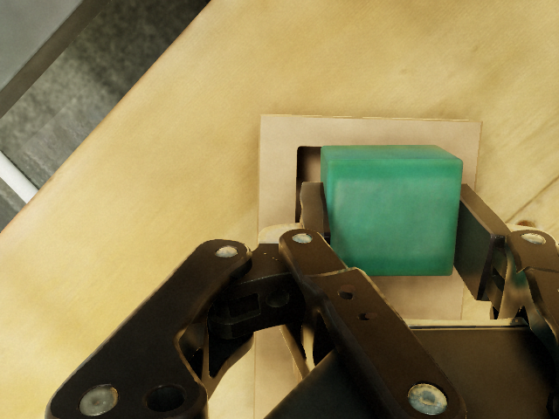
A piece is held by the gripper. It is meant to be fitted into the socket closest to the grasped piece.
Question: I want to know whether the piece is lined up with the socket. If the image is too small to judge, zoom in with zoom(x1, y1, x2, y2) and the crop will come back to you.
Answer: zoom(220, 10, 550, 340)
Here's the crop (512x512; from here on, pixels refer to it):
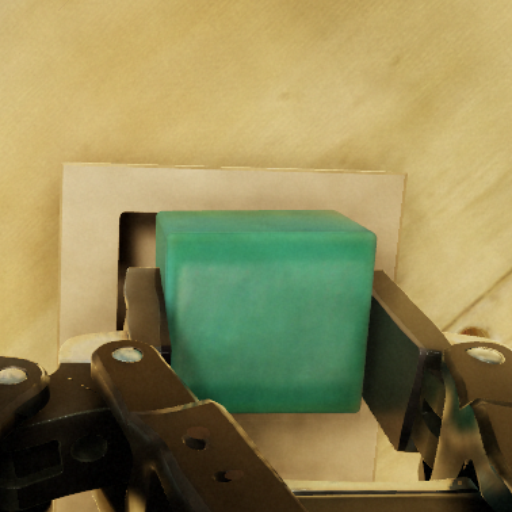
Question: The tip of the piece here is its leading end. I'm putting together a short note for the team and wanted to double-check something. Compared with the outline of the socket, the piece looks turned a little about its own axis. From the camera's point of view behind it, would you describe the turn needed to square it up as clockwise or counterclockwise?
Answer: Clockwise
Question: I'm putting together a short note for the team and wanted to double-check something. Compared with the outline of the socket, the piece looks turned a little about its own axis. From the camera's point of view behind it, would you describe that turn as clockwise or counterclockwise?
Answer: Counterclockwise
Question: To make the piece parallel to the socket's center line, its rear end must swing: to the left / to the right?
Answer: left
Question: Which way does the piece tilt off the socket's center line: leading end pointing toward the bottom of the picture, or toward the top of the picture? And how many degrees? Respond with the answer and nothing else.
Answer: up, 5 deg
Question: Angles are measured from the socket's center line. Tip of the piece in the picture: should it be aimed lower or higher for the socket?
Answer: lower
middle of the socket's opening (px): [206, 298]
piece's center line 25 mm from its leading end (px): [266, 324]
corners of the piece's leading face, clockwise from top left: [155, 209], [337, 208], [323, 368], [152, 369]
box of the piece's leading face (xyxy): [152, 208, 337, 369]
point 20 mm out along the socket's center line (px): [215, 316]
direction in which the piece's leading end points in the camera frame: [-0.01, -0.28, 0.96]
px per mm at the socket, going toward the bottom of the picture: 4.2
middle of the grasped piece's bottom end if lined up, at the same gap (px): [208, 302]
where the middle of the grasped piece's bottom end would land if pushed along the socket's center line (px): [239, 287]
